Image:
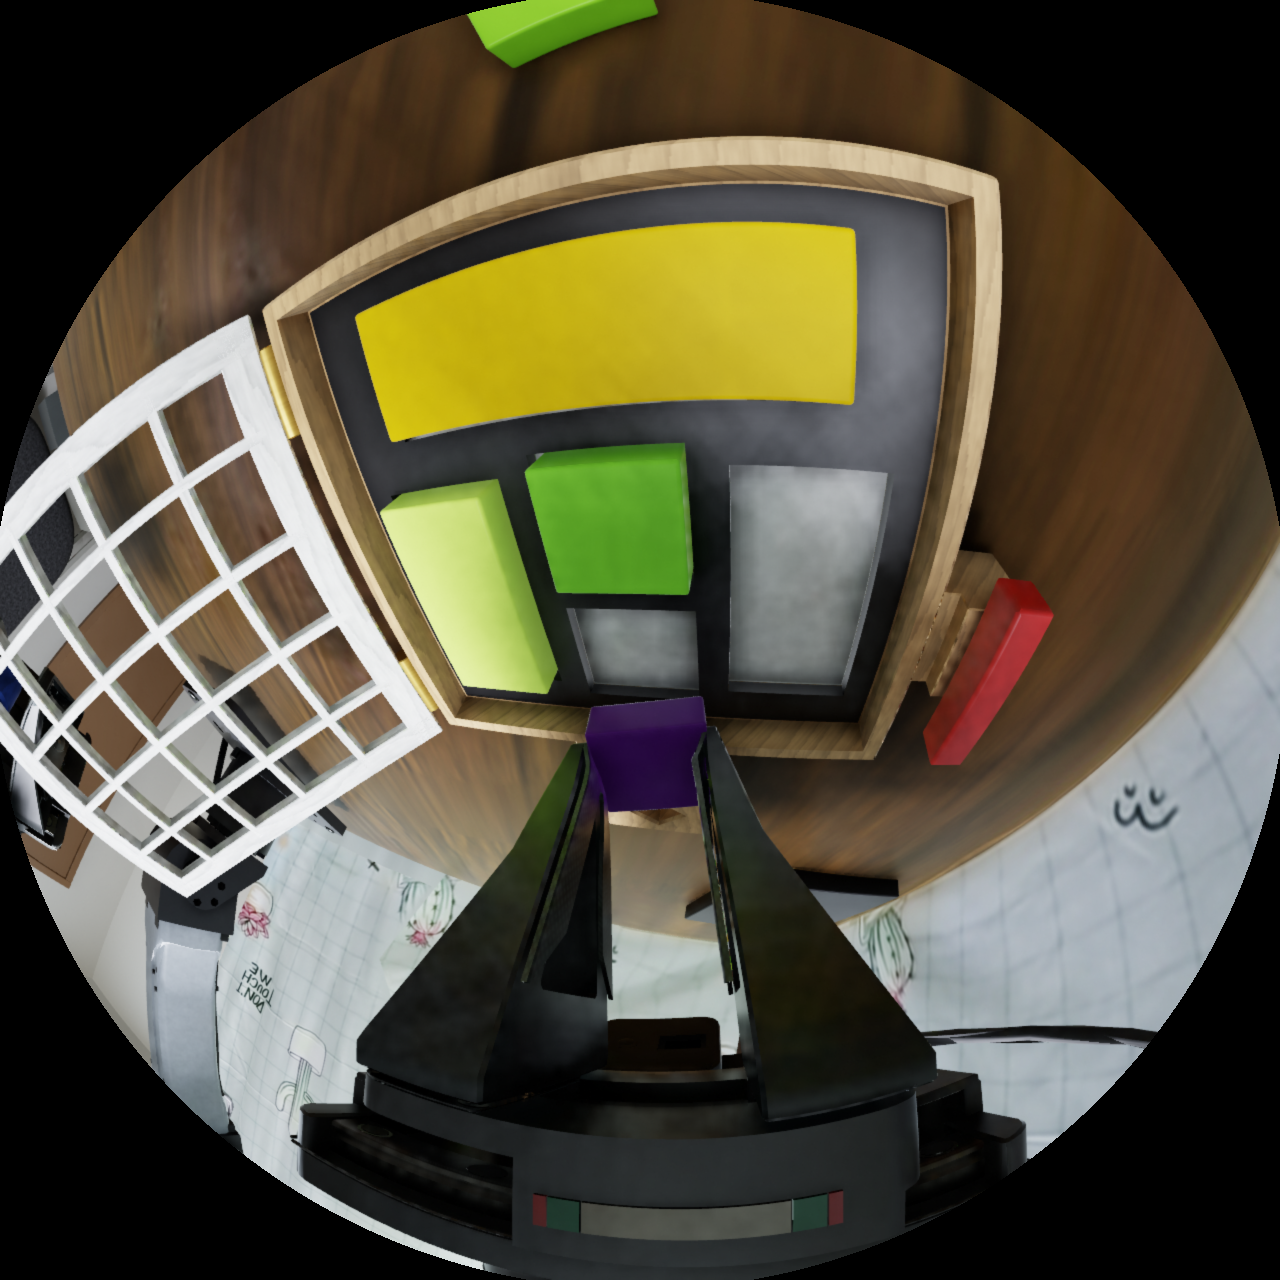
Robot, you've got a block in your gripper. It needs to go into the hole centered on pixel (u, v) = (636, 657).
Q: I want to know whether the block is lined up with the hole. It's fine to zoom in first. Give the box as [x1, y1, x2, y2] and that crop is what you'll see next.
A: [540, 570, 800, 830]
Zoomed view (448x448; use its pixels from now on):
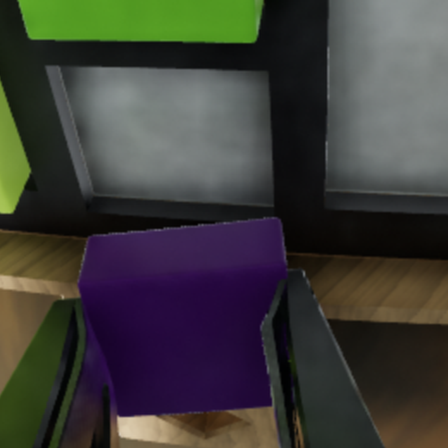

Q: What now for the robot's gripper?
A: Tilt the block's back end 6° to the left and 17° away from the viewer, pivoting on its leading end. Turn it 4° clockwise, as seen from its back end. Move the block 8.9 mm to the left and 17.7 mm toward the viewer. Then push it straight in.

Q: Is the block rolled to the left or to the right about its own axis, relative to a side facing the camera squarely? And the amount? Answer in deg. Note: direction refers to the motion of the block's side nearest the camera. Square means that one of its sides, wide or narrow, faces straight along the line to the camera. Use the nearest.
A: left, 9°
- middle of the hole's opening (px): [167, 150]
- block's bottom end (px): [195, 298]
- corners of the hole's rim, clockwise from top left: [44, 65], [269, 70], [275, 225], [87, 212]
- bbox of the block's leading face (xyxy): [86, 214, 292, 367]
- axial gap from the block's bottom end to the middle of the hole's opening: 11.4 mm
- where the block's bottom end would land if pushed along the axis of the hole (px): [207, 239]
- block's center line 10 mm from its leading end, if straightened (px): [183, 356]
